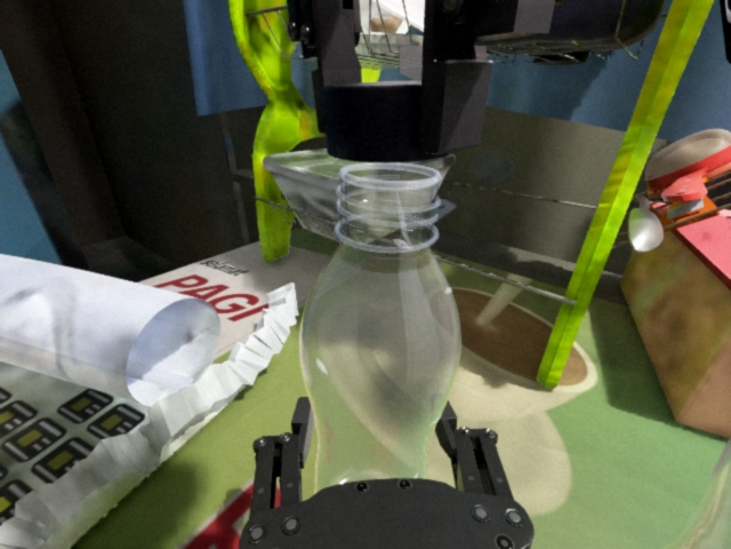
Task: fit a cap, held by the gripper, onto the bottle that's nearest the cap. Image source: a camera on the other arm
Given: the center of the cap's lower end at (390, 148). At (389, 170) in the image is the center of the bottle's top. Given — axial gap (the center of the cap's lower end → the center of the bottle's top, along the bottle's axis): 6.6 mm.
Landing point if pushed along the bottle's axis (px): (389, 170)

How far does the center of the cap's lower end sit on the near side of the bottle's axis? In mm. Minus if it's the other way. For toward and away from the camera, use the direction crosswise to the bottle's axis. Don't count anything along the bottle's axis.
0

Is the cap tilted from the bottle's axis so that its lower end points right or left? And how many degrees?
Right, 3°
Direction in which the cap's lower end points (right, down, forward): [0.03, 0.86, 0.51]
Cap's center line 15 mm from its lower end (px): (391, 94)
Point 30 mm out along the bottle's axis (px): (395, 61)

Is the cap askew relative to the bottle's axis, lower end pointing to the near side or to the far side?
Far side
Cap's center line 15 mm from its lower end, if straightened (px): (393, 94)
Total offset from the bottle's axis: 0 mm
